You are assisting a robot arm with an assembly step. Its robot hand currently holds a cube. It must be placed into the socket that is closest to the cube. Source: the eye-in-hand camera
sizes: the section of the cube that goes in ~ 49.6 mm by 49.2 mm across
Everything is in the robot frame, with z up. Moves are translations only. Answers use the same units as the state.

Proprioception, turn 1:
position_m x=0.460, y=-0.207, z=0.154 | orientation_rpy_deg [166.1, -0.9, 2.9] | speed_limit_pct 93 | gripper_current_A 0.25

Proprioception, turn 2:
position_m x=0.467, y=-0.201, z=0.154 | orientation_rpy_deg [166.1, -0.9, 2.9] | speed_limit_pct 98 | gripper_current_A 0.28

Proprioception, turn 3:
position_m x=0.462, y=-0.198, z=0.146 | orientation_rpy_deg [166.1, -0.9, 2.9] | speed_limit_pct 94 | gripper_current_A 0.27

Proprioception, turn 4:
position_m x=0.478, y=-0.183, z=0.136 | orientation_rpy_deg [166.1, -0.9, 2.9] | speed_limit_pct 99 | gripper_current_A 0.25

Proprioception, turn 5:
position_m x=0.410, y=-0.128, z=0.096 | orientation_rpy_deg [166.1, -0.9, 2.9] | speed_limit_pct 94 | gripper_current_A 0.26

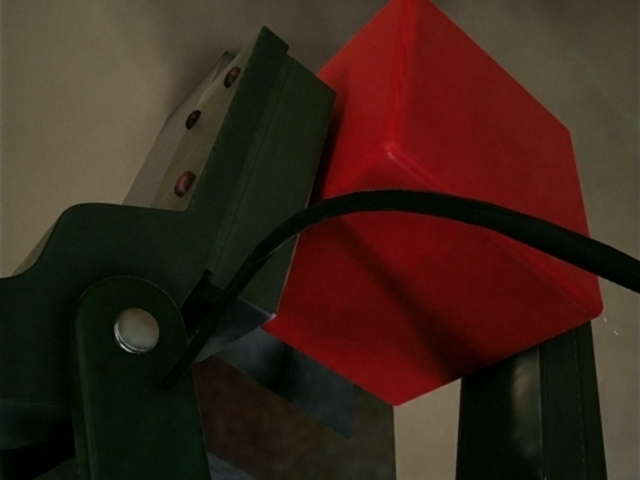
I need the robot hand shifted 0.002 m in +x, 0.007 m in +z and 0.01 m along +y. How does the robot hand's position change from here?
x=0.002, y=0.010, z=0.007
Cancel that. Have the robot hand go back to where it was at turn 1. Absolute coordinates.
x=0.460, y=-0.207, z=0.154
